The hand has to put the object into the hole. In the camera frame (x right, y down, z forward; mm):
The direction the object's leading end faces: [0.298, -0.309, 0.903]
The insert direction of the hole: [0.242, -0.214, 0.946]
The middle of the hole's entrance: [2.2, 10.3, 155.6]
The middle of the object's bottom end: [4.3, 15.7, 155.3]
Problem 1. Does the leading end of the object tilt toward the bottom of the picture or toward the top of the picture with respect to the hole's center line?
up
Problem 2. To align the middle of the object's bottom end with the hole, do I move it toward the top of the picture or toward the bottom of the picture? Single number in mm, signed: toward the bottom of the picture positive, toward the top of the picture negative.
-5.2
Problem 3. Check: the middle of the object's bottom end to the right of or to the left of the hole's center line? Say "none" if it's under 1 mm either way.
right
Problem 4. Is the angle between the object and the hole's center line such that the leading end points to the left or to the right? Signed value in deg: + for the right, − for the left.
3
